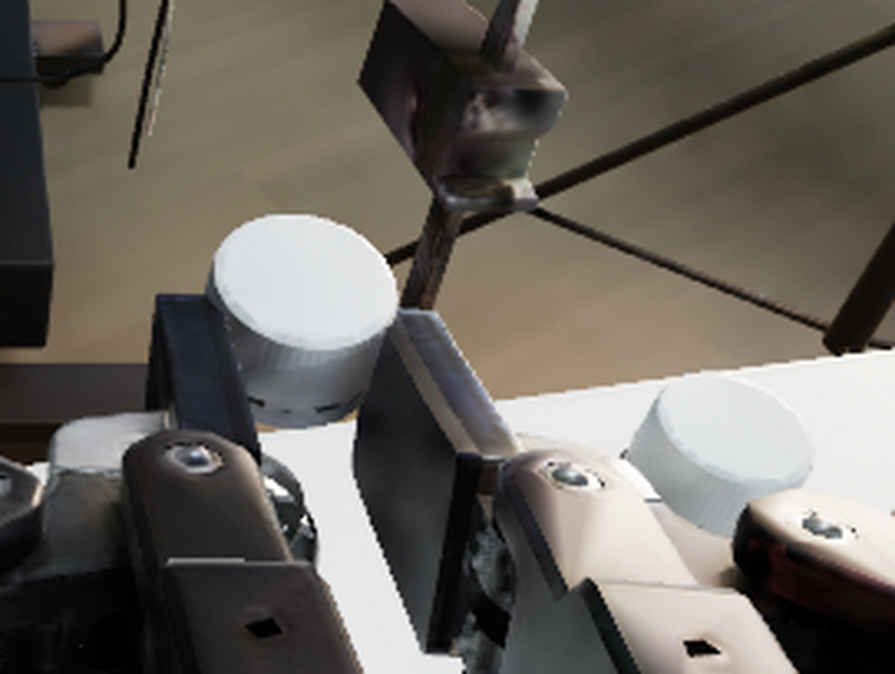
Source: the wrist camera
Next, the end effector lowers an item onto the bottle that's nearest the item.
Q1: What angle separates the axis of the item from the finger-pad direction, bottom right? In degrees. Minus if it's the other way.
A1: -1
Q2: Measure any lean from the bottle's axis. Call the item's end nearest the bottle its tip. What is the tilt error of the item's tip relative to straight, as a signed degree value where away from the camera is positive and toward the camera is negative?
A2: +4°
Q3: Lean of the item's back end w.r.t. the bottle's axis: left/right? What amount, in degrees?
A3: right, 1 degree
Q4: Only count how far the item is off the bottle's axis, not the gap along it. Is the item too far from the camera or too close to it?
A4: Too close to the camera, by 2.4 mm.
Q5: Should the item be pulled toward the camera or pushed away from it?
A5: pushed
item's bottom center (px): (282, 357)
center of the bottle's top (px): (244, 494)
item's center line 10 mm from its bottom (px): (299, 300)
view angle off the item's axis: 41 degrees
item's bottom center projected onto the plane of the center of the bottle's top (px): (243, 508)
